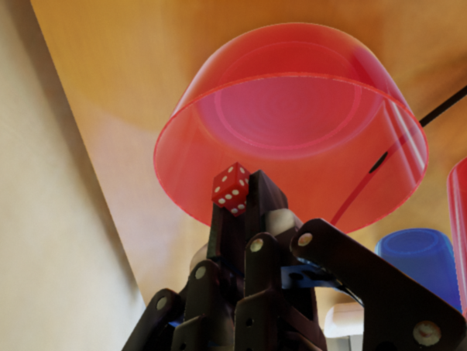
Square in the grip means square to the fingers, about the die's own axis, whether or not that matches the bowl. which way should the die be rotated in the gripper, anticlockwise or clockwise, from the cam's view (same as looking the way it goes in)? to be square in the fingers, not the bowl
clockwise
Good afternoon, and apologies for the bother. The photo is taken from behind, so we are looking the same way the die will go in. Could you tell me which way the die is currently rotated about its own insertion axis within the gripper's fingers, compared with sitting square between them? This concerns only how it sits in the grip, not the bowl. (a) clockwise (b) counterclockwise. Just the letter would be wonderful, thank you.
b
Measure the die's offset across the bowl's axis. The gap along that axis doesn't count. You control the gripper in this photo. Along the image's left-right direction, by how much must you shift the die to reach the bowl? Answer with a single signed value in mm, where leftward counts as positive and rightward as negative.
-22.0 mm
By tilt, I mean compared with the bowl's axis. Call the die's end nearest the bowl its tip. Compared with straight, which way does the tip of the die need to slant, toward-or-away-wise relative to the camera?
Toward the camera
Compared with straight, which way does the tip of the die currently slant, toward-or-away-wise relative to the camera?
Away from the camera
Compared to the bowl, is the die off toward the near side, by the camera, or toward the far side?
Toward the near side, 6.8 mm.
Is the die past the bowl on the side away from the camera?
No
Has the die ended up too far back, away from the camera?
No
